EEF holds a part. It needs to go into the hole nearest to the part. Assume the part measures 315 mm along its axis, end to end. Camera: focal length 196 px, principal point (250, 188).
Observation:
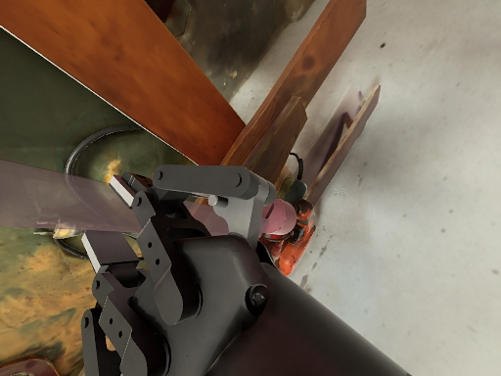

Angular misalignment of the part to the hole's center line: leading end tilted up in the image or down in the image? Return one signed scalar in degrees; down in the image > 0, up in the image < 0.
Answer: 0

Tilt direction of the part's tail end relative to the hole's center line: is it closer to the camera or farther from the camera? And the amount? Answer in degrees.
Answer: closer, 1°

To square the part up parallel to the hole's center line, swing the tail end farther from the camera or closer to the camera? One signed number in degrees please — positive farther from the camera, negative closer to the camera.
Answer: 1

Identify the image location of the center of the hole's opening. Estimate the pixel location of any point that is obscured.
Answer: (268, 214)

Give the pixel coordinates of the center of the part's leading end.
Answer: (264, 228)

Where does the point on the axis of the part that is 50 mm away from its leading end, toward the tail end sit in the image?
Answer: (247, 226)

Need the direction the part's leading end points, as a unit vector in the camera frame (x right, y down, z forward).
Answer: [0.54, 0.23, 0.81]

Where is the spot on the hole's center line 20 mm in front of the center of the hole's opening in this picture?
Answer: (262, 212)

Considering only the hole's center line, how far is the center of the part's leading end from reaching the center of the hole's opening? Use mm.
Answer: Unclear from this far: about 0 to 16 mm. A closer look would help.

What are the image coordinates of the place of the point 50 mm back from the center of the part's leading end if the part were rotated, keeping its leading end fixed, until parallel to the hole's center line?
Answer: (246, 226)

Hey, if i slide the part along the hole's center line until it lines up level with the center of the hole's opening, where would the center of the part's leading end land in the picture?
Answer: (264, 228)

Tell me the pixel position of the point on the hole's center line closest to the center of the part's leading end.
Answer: (268, 214)
